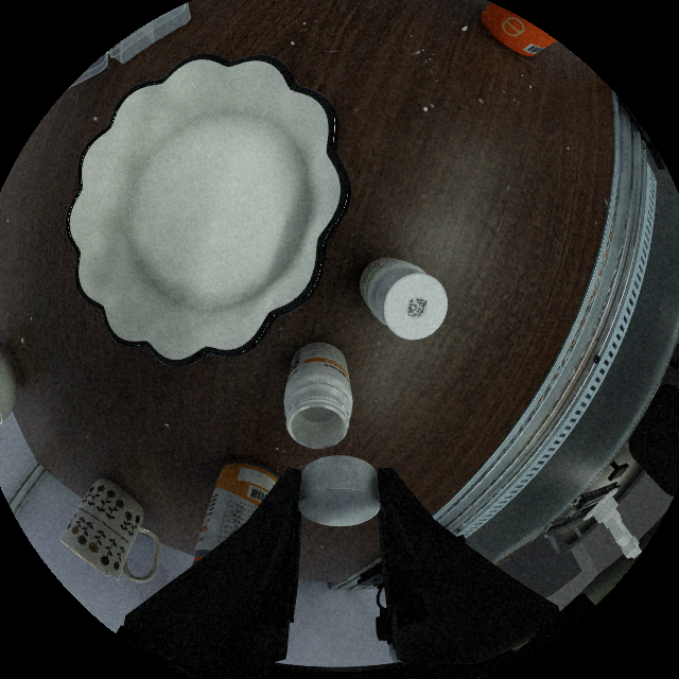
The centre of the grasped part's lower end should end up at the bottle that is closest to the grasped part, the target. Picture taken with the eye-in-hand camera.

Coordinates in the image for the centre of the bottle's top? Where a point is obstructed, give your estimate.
[317, 428]

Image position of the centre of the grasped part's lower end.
[339, 478]

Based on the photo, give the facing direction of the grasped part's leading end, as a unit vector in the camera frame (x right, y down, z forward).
[0.00, -0.38, 0.93]

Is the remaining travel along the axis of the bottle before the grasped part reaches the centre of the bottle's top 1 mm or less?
No

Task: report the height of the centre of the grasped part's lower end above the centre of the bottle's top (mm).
16.8

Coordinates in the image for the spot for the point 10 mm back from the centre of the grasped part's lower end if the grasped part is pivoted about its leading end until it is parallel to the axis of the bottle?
[340, 499]

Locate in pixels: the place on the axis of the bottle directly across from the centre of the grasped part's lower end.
[317, 458]

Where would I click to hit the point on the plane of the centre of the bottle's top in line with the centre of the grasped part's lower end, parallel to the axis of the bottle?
[337, 449]

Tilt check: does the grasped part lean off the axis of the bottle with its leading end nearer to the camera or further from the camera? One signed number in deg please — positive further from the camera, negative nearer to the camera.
-0.4

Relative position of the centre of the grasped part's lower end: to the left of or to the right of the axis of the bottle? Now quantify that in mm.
8.0 mm right

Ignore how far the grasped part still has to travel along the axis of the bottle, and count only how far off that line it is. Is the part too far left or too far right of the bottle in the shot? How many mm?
Right, 8.0 mm

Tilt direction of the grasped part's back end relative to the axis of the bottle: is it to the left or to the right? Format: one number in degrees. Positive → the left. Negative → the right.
3.2

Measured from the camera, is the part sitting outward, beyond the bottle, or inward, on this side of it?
Outward

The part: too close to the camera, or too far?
Too far
